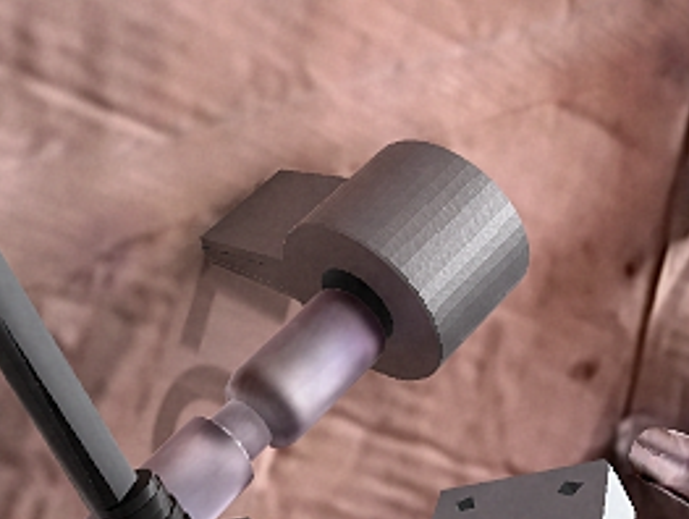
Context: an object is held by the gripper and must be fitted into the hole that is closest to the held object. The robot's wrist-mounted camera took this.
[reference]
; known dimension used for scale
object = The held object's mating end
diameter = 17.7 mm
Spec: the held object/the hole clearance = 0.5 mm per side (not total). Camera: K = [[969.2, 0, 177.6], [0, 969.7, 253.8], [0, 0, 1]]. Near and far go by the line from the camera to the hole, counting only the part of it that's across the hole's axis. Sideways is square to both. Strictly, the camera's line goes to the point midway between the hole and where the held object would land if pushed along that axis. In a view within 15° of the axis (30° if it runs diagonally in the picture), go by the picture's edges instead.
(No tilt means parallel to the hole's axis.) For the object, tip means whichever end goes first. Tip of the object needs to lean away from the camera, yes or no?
No

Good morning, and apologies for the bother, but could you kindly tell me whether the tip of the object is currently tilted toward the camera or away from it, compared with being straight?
Away

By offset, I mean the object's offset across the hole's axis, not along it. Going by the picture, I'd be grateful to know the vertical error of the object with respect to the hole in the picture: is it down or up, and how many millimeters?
Down, 1.8 mm
